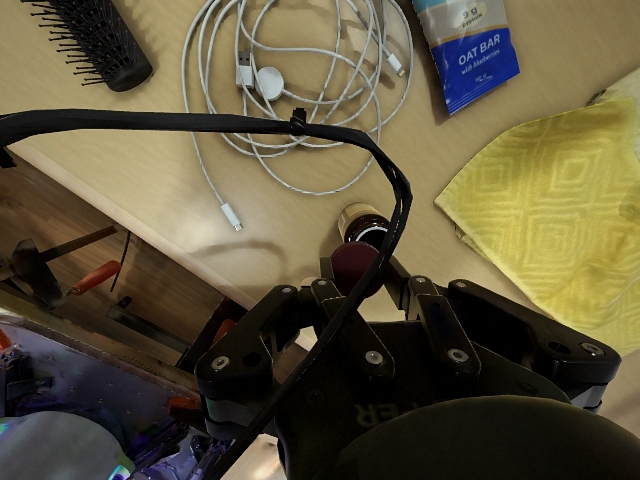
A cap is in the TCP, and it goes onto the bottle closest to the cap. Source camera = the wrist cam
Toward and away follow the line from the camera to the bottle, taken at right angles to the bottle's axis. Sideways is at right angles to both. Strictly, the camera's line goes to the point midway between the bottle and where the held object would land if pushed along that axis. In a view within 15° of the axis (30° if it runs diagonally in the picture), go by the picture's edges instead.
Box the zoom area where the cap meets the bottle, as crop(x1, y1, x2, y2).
crop(260, 170, 420, 330)
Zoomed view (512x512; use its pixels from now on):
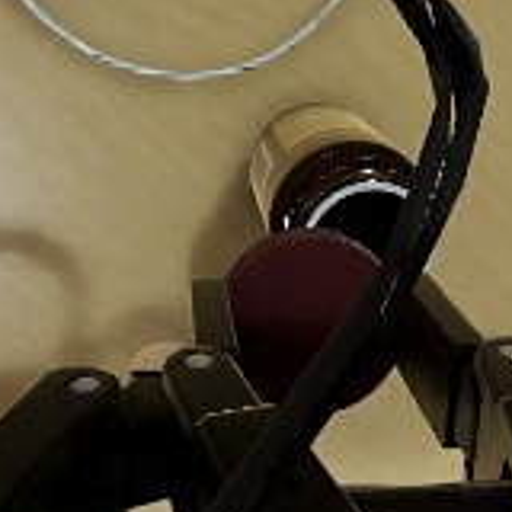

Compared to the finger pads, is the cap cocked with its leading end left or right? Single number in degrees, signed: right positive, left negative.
0

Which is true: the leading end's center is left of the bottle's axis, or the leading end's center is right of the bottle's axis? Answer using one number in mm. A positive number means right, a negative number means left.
-21

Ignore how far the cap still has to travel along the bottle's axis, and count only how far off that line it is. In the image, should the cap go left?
No
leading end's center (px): (305, 314)
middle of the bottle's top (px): (369, 248)
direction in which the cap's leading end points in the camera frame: [-0.03, -0.21, 0.98]
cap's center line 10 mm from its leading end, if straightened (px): (312, 335)
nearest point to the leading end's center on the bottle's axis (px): (395, 287)
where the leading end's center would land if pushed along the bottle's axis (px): (289, 272)
